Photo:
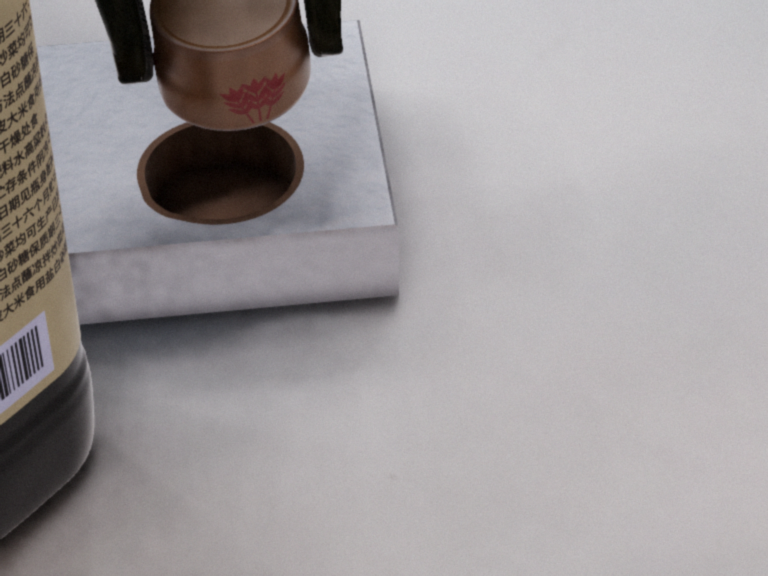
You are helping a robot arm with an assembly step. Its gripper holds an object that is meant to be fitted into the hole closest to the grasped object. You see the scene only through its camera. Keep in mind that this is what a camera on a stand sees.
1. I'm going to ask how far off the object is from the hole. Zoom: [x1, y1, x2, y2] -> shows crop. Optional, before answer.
[80, 0, 460, 380]
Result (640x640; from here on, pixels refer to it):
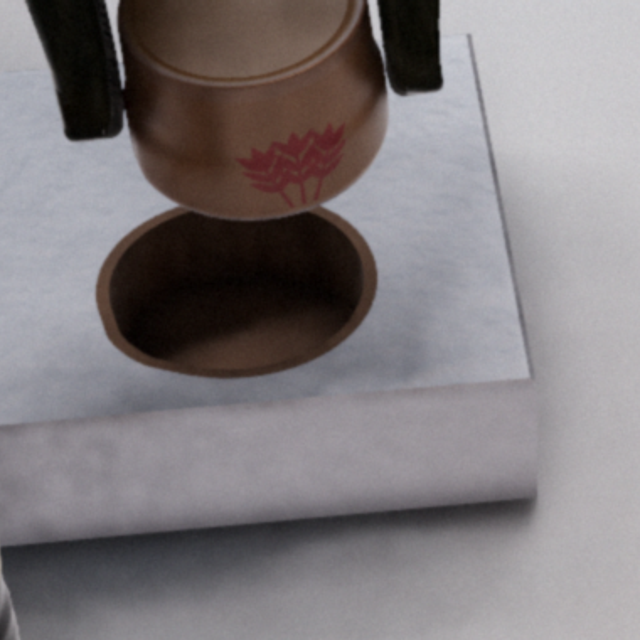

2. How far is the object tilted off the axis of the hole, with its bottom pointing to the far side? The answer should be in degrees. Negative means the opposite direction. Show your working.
Bottom at (261, 134)
20 mm back along its center line: (242, 17)
If it were straight, that would be at (251, 9)
The difference has a component of 7.4 px to the near side
At about 4.72 px/mm, that's 7.4 / 4.72 = 1.6 mm
Its tail end leans asin(1.6 / 20) = 5° that way, so its bottom points to the far side
So: +5

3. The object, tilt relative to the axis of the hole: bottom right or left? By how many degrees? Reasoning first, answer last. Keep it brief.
Bottom at (261, 134)
20 mm back along its center line: (242, 17)
If it were straight, that would be at (251, 9)
The difference has a component of 9.5 px left
At about 7.95 px/mm, that's 9.5 / 7.95 = 1.2 mm
Its tail end leans asin(1.2 / 20) = 3° that way, so its bottom points right
So: 3 degrees right

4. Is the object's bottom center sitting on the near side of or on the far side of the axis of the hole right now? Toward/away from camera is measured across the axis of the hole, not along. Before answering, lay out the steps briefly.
Bottom at (261, 134), hole at (235, 284)
Gap along the axis ≈ 26.7 mm
Pushed straight in, it lands at (273, 290)
Its miss has a component of 9.6 px to the near side
Scale that way ≈ 4.8 px/mm
Offset = 9.6 / 4.8 = 2.0 mm
So: Near side
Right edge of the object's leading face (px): (390, 119)
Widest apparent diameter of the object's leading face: 257 px
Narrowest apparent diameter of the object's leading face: 173 px
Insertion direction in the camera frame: [0.01, 0.72, 0.69]
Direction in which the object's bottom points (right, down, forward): [0.06, 0.66, 0.75]
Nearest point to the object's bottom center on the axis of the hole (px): (221, 127)
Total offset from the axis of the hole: 5.4 mm
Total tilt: 6 degrees
